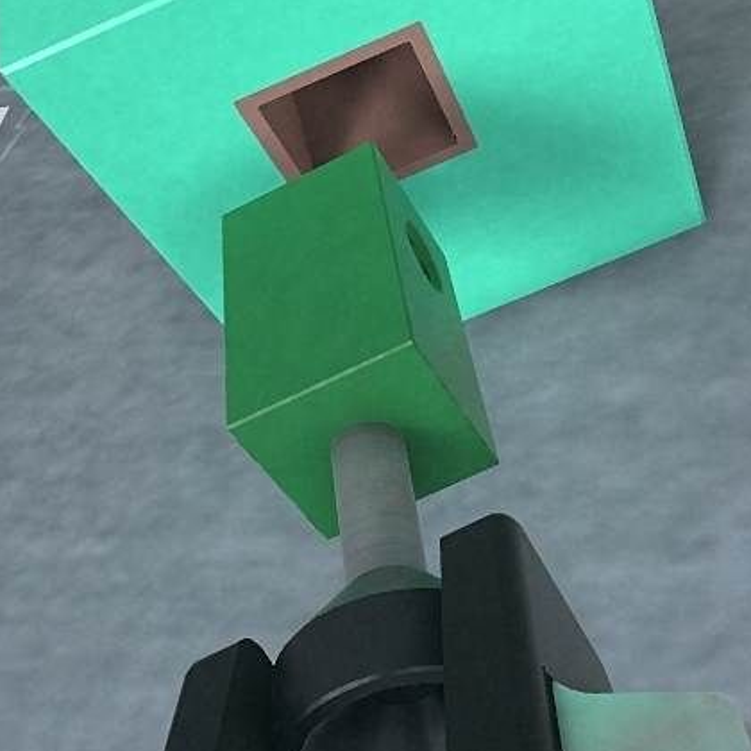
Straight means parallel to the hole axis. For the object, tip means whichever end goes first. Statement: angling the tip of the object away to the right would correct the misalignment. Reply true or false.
false
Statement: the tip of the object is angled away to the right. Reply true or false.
true
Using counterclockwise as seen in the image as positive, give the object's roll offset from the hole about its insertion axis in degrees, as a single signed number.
5
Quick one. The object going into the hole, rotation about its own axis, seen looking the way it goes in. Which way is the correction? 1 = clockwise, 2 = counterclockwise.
1
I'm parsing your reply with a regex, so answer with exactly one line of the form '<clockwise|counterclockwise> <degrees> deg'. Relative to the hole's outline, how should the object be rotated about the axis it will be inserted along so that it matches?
clockwise 5 deg
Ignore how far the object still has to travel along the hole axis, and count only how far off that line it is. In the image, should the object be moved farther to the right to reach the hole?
Yes
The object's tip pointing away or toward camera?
away
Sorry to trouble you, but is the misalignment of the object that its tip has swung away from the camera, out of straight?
Yes
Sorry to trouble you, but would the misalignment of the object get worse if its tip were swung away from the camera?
Yes
